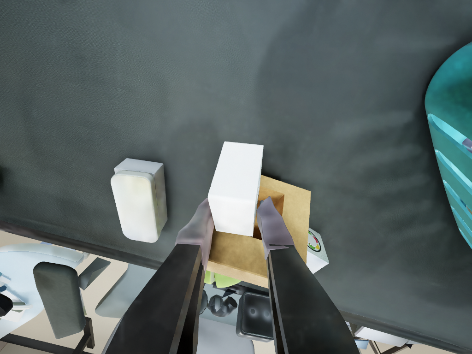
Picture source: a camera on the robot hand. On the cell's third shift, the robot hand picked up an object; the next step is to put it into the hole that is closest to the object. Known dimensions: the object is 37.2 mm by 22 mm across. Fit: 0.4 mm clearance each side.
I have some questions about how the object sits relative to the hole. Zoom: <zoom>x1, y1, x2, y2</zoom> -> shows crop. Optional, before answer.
<zoom>130, 150, 310, 330</zoom>
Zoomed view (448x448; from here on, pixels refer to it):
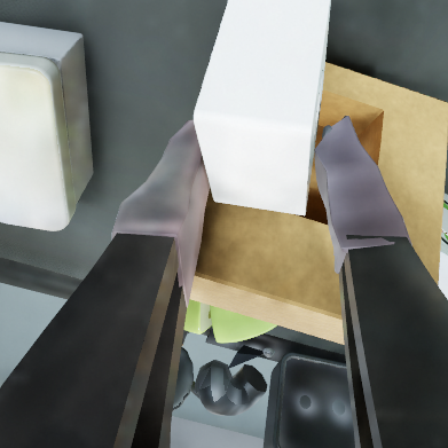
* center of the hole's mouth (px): [338, 157]
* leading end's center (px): [272, 141]
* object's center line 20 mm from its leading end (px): [270, 95]
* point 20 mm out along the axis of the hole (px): [366, 130]
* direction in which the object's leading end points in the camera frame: [0.03, 0.61, 0.79]
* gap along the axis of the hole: 9.6 mm
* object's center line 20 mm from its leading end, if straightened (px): [293, 109]
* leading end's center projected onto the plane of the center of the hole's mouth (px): [264, 154]
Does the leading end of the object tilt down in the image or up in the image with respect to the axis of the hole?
down
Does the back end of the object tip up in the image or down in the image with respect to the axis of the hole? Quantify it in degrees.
9° up
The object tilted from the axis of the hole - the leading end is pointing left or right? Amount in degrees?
14° right
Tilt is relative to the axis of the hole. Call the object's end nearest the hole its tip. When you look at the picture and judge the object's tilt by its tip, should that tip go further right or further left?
The tip should go further left.
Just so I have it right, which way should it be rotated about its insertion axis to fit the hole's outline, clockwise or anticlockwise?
Clockwise
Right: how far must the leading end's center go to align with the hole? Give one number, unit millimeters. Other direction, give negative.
21.0
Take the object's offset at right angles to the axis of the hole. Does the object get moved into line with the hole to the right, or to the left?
right
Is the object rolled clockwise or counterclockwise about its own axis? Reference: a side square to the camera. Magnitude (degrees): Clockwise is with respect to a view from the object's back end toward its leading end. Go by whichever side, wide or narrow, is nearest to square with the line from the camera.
11° clockwise
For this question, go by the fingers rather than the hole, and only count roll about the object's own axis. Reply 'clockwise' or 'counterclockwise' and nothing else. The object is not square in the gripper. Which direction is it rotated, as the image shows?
clockwise
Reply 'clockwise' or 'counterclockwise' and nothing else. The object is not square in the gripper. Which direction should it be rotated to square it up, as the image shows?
counterclockwise
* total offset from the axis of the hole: 21.0 mm
